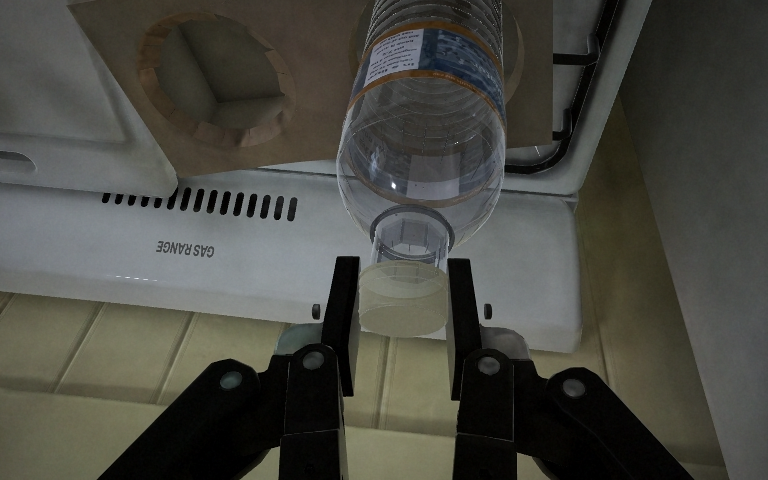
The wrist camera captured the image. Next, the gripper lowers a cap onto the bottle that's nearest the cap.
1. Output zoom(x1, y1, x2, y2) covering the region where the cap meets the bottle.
zoom(290, 210, 450, 370)
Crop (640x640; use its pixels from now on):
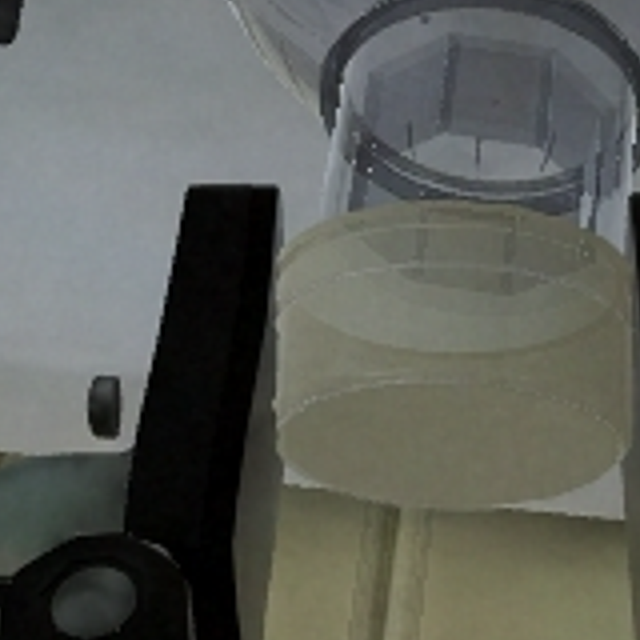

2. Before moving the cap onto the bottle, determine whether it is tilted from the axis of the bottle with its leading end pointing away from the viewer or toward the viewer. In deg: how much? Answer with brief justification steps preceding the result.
Leading end at (452, 285)
10 mm back along its center line: (449, 408)
If it were straight, that would be at (439, 394)
The difference has a component of 15.5 px away from the viewer
At about 7.8 px/mm, that's 15.5 / 7.8 = 2.0 mm
Its back end leans asin(2.0 / 10) = 12° that way, so its leading end points toward the viewer
Answer: toward, 12 deg

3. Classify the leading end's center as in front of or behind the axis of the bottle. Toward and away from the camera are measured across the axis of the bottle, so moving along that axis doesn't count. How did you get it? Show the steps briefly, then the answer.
Leading end at (452, 285), bottle at (475, 212)
Gap along the axis ≈ 10.8 mm
Pushed straight on, it lands at (465, 176)
Its miss has a component of 34.3 px toward the viewer
Scale that way ≈ 8.04 px/mm
Offset = 34.3 / 8.04 = 4.3 mm
Answer: in front

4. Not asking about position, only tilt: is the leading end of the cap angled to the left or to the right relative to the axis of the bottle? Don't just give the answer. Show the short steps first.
Leading end at (452, 285)
10 mm back along its center line: (449, 408)
If it were straight, that would be at (439, 394)
The difference has a component of 11.9 px to the right
At about 13.74 px/mm, that's 11.9 / 13.74 = 0.9 mm
Its back end leans asin(0.9 / 10) = 5° that way, so its leading end points to the left
Answer: left

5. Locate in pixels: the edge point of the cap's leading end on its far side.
(441, 359)

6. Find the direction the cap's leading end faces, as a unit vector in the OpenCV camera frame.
[0.04, -0.87, 0.50]
